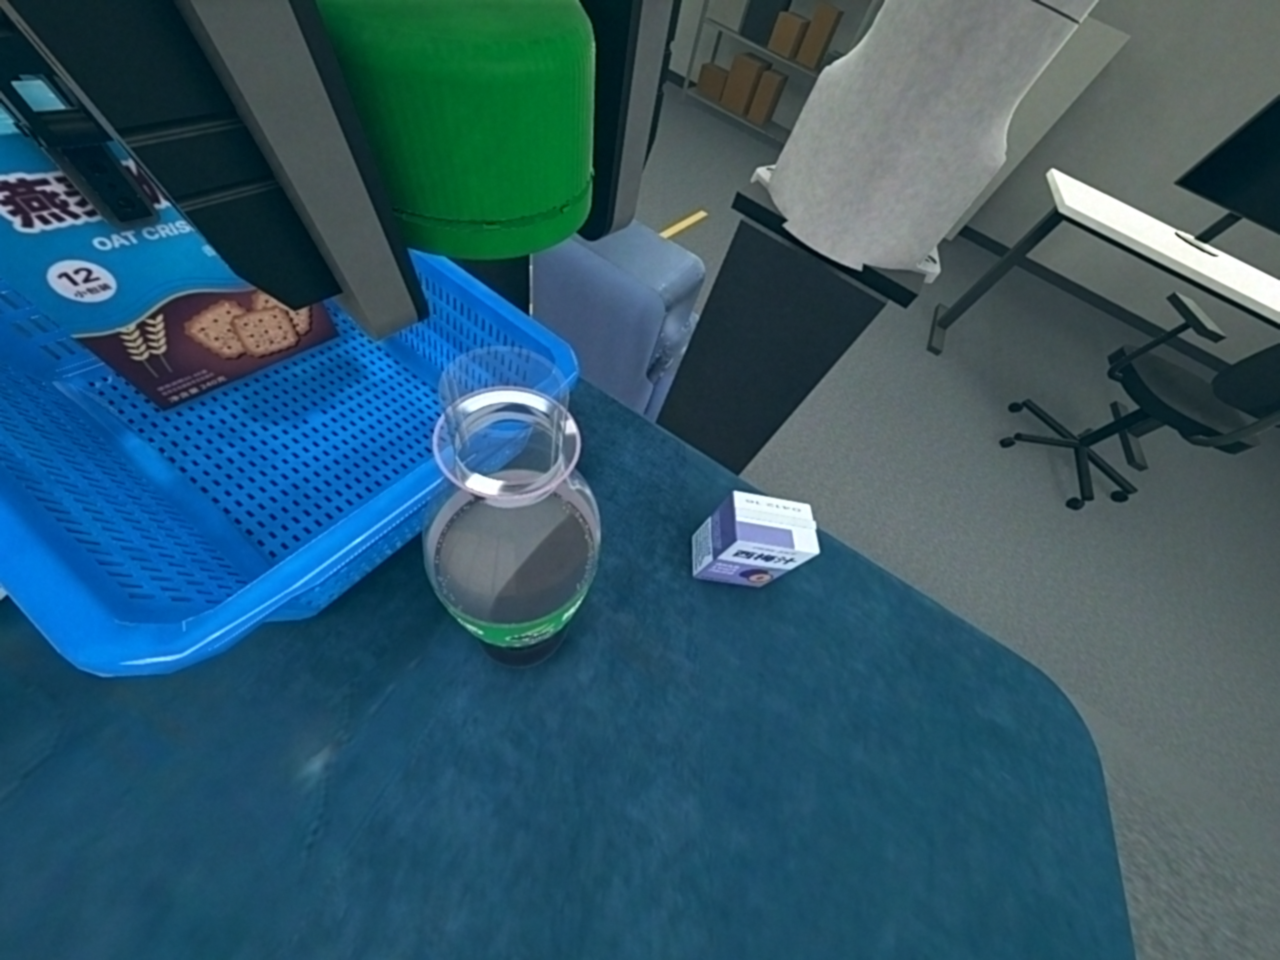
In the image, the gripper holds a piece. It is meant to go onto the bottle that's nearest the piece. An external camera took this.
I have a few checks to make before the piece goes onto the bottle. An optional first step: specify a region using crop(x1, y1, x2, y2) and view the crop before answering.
crop(140, 0, 770, 630)
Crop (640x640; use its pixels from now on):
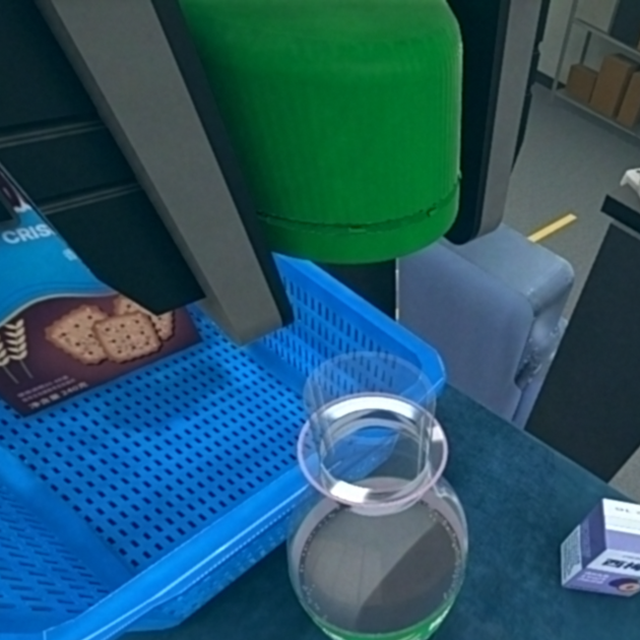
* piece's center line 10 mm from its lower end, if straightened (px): (326, 80)
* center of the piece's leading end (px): (338, 188)
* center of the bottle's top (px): (372, 394)
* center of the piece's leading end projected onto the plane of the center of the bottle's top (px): (359, 382)
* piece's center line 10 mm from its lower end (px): (317, 81)
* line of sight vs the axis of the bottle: 44°
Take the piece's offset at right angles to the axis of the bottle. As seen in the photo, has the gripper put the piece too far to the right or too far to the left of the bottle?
It has put it too far to the left.
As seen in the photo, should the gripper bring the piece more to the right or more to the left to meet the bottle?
It should bring it more to the right.
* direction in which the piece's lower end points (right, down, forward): [-0.17, 0.45, 0.88]
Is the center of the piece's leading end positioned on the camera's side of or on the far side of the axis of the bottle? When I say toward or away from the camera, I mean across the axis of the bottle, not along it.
far side
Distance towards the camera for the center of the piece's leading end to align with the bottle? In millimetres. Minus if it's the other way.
3
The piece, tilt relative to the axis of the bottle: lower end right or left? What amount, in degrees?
5° right
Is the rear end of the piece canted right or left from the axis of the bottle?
left
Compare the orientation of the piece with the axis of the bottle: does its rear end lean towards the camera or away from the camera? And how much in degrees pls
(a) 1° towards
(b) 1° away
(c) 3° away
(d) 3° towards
d
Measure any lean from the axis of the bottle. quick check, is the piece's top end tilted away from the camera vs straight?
no
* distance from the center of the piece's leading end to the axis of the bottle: 4 mm
